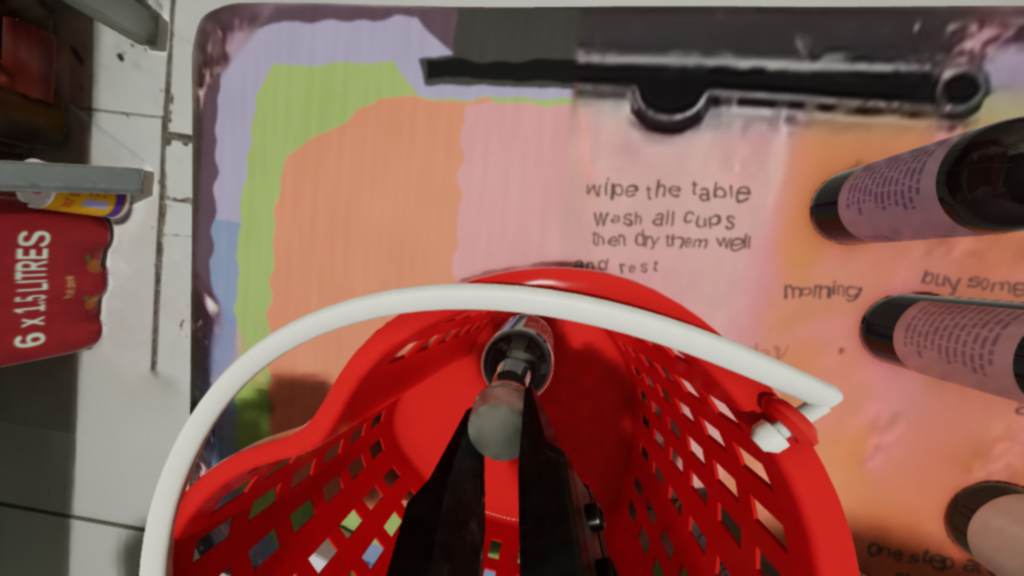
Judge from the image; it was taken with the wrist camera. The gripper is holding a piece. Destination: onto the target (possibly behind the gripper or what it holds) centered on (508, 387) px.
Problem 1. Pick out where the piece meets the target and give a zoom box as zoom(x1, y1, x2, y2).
zoom(450, 330, 570, 450)
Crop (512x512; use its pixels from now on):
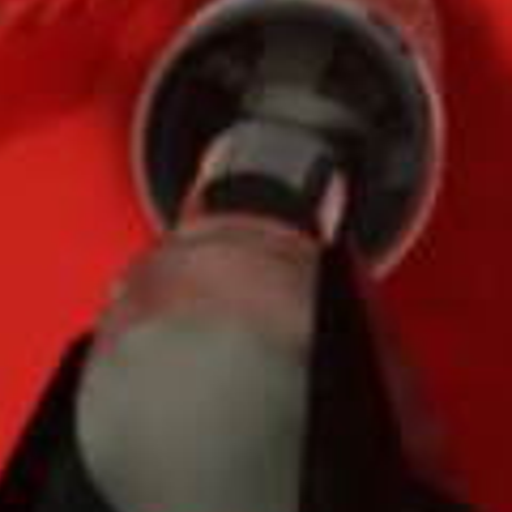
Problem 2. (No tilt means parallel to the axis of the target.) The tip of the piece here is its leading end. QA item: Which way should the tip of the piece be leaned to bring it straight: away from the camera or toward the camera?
The tip should be leaned 6° away from the camera.
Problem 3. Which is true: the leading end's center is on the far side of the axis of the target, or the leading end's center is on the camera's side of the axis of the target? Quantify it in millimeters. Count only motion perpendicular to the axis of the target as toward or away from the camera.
2.2 mm to the far side
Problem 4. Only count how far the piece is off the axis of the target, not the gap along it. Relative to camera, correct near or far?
Near
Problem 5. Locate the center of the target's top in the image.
(250, 246)
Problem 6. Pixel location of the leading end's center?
(244, 327)
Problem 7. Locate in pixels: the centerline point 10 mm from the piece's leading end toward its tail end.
(220, 397)
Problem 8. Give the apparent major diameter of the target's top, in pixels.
156
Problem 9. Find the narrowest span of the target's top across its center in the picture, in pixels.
145
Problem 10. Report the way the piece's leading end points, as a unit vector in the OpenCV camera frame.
[0.17, -0.17, 0.97]
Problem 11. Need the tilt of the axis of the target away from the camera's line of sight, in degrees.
24
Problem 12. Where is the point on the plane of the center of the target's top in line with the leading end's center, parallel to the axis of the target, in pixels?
(261, 274)
